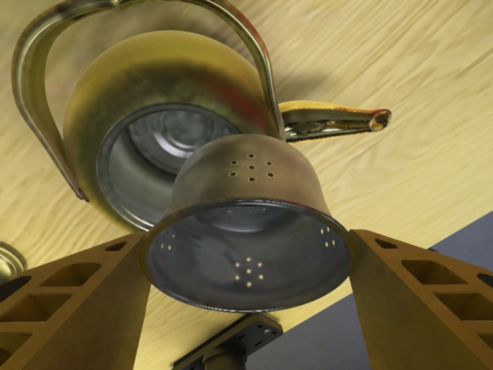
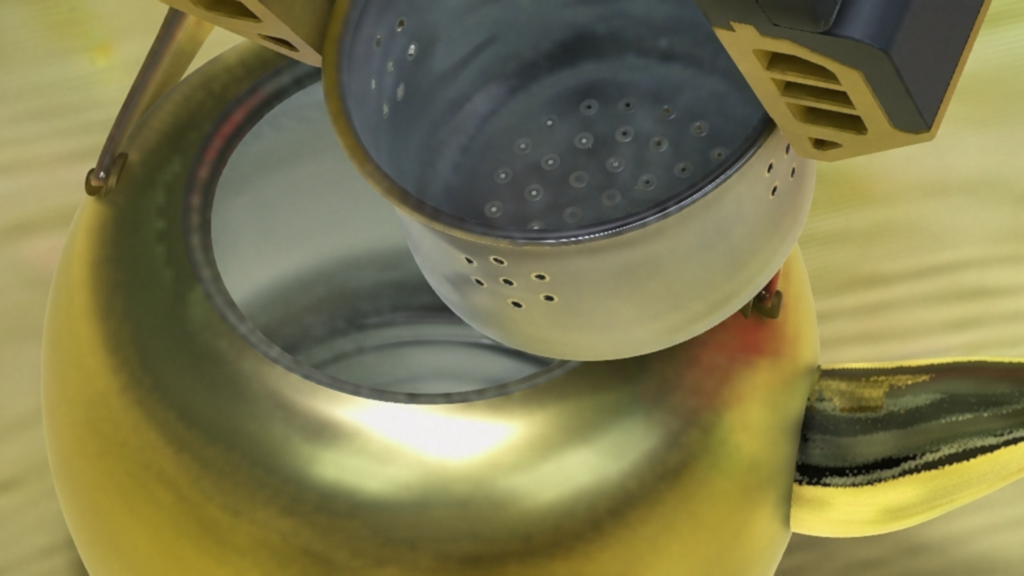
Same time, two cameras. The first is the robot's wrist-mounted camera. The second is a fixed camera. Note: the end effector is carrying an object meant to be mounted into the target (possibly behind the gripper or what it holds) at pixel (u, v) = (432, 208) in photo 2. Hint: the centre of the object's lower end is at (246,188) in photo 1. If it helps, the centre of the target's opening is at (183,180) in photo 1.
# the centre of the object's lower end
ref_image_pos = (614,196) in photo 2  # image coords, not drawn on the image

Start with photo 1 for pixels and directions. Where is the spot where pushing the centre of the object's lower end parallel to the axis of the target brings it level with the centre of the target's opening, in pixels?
(242,172)
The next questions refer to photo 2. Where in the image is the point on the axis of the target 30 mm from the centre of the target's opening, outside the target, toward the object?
(429,83)
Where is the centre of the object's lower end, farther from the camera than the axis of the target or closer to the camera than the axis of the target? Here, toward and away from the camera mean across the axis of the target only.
Closer
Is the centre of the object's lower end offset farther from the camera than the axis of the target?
No
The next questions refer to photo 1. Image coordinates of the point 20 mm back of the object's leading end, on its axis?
(247,221)
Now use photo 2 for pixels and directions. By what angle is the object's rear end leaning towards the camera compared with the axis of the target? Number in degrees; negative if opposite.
+6.1
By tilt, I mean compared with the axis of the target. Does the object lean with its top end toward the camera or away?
toward
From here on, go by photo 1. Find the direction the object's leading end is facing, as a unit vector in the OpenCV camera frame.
[-0.01, -0.68, 0.74]
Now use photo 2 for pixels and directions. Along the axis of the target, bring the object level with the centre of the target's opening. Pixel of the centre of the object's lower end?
(612,261)
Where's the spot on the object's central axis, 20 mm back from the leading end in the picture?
(591,123)
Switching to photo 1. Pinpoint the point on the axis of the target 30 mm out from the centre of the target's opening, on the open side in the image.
(179,217)
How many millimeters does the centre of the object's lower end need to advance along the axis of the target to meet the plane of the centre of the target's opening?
15.8 mm
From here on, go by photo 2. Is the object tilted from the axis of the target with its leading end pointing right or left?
Right
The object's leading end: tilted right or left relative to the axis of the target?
Right
